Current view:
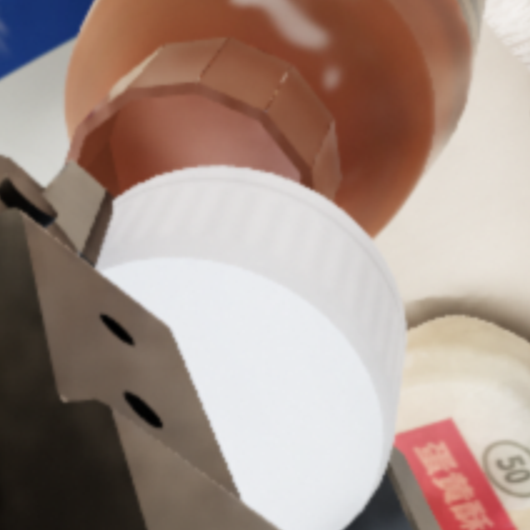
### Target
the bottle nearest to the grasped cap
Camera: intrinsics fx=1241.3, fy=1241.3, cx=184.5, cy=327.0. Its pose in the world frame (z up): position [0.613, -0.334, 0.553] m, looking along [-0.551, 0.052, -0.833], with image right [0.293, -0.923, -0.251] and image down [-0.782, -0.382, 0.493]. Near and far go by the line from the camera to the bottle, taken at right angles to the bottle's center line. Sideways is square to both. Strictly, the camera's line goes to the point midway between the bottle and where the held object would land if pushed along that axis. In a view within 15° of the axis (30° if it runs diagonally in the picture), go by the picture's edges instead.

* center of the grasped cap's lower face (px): (232, 321)
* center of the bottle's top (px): (186, 212)
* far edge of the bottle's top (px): (136, 312)
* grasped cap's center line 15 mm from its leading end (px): (206, 393)
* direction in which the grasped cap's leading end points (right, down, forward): [0.21, -0.49, 0.84]
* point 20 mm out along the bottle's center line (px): (140, 288)
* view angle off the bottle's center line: 29°
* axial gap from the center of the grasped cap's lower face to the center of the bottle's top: 15.5 mm
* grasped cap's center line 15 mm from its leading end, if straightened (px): (200, 393)
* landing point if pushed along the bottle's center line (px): (260, 259)
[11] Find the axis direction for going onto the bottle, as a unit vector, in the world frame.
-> [0.00, 0.00, -1.00]
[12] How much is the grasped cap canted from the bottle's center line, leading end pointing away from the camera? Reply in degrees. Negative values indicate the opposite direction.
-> 1
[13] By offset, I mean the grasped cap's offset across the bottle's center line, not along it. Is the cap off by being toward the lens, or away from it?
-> Away from the lens, 1.1 mm.
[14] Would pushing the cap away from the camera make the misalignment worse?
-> Yes
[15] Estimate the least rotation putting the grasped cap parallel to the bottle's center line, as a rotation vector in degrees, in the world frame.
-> [-2, -1, 0]
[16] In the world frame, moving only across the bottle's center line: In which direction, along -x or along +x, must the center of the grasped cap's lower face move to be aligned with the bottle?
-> +x
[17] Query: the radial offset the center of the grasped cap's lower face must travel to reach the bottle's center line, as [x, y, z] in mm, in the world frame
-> [2.2, 10.5, 0.0]
